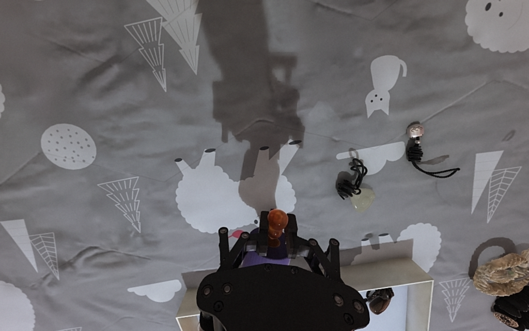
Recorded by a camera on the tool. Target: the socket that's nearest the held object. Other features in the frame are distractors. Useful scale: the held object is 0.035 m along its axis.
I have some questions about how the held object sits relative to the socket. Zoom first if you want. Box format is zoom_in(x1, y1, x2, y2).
zoom_in(240, 180, 340, 280)
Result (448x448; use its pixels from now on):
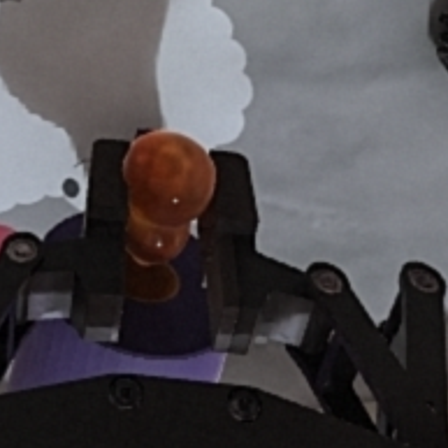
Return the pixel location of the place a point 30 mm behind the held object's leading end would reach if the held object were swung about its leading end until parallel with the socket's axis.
(176, 134)
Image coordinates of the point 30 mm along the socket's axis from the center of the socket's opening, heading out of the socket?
(171, 147)
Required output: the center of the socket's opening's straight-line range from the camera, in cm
17.0 cm
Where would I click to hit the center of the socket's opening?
(138, 273)
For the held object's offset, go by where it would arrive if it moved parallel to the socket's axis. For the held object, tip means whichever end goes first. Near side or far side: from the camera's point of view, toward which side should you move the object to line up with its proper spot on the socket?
Near side
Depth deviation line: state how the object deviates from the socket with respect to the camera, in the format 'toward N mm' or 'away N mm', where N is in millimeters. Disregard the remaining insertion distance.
away 3 mm
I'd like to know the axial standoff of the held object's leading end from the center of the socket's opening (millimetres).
2 mm
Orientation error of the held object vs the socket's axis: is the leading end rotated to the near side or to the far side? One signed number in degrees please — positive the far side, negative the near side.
20
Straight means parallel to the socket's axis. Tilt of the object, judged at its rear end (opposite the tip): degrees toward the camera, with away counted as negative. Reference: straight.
20°
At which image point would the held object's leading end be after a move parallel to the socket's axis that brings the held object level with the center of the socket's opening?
(141, 266)
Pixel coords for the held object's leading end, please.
(143, 258)
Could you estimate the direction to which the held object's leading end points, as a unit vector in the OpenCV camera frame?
[-0.14, 0.82, 0.55]
